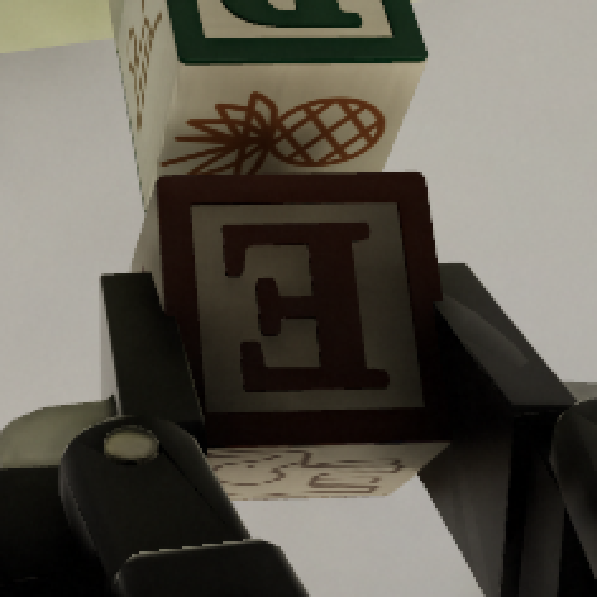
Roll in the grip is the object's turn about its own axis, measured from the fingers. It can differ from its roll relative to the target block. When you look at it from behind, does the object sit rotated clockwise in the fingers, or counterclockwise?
clockwise

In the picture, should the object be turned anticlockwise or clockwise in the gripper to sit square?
anticlockwise

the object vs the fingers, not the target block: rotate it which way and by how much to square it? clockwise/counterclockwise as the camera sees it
counterclockwise, 2°

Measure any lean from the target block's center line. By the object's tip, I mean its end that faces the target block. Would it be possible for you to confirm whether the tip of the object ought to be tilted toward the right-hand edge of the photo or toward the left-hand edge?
It ought to be tilted toward the left-hand edge.

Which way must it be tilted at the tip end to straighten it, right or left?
left

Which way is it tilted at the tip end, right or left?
right

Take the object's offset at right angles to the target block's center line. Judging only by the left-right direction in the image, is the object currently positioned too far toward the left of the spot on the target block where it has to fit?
Yes

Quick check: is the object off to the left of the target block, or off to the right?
It's off to the left.

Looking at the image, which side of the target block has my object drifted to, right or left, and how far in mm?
Left, 3.7 mm

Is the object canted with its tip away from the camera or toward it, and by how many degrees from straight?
Tip toward the camera, 14°

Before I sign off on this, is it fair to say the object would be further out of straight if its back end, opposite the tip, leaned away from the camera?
Yes

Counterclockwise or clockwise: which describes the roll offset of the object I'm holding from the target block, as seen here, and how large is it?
Counterclockwise, 3°.

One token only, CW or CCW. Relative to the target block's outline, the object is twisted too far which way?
CCW
